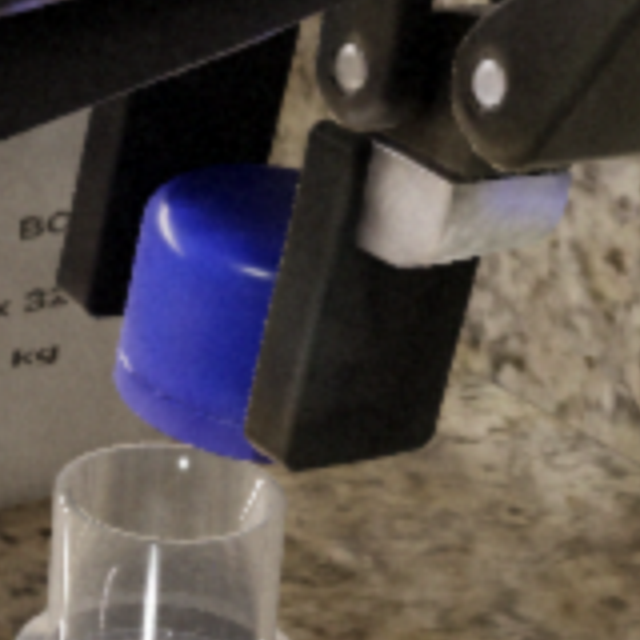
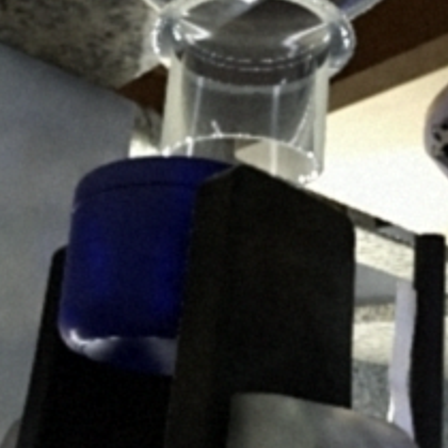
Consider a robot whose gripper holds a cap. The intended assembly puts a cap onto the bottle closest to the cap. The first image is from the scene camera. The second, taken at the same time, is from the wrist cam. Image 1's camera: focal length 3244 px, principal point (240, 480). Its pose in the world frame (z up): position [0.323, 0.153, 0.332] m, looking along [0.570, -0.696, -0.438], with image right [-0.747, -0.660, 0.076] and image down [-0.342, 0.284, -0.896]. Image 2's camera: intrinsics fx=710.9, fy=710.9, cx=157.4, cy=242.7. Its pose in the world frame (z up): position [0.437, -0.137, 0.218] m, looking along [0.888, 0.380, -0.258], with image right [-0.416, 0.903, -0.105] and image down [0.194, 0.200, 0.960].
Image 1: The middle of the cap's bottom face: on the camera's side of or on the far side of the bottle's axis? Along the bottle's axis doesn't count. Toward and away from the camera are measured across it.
Far side
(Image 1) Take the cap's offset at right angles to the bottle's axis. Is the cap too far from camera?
Yes
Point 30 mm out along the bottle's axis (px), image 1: (190, 235)
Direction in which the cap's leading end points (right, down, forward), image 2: [0.09, -0.93, 0.36]
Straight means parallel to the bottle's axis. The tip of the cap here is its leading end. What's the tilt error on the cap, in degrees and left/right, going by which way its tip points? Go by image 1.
5° left
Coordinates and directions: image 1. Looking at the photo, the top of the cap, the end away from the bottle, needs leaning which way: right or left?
left
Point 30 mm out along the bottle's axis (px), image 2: (225, 361)
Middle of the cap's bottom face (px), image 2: (181, 204)
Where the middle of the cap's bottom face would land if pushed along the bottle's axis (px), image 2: (187, 145)
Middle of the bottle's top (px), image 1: (170, 493)
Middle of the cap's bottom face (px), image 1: (252, 397)
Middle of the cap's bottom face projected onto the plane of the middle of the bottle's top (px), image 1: (245, 472)
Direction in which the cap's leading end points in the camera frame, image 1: [-0.17, 0.86, 0.47]
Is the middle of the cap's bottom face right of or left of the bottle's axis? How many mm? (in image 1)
7.9 mm right
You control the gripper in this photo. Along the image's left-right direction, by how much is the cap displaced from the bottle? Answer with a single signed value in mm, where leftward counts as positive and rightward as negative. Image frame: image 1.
-7.9 mm
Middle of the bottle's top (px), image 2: (240, 166)
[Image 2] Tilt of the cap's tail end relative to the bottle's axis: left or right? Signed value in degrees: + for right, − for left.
1
